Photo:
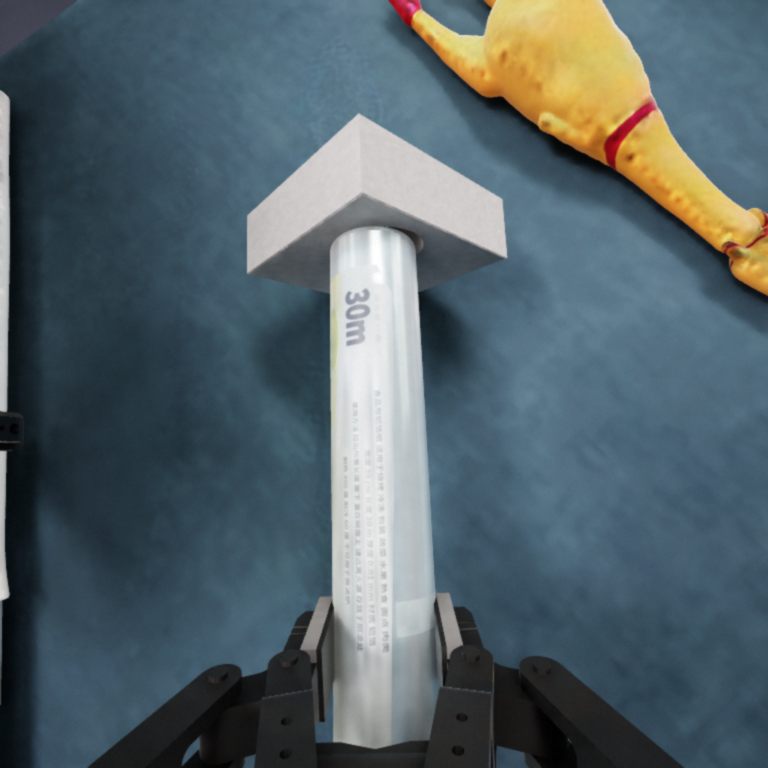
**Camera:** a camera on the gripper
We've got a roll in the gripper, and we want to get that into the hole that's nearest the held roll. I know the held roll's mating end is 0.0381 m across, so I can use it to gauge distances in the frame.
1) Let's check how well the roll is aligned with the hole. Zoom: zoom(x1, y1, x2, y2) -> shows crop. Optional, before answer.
zoom(90, 210, 510, 630)
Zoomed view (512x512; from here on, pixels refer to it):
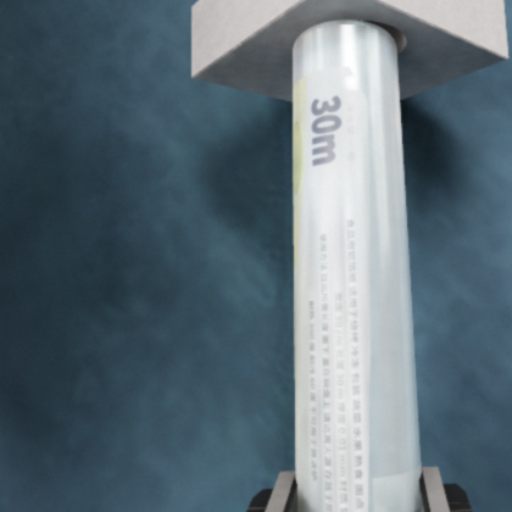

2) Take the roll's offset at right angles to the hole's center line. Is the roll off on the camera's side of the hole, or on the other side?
the camera's side

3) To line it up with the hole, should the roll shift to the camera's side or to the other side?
the other side

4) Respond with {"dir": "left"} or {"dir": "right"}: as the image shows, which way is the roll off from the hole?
{"dir": "left"}

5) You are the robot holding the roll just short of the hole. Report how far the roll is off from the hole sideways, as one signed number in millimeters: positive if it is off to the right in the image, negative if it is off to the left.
-4 mm

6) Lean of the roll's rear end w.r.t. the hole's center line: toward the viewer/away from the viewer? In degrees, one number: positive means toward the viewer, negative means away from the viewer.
5

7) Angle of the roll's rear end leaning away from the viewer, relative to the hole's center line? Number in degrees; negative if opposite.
-5

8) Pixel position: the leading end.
[344, 46]

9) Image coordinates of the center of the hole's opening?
[354, 45]

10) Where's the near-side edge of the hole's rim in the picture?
[353, 20]

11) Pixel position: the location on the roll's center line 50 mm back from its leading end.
[348, 176]

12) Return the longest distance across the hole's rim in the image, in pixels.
104 px

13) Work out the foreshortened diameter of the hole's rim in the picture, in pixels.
46 px

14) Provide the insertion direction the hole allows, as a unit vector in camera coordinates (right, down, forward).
[-0.04, -0.99, 0.14]

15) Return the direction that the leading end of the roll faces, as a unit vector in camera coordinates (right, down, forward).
[-0.04, -0.97, 0.23]

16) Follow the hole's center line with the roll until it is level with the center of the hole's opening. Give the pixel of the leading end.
[344, 41]
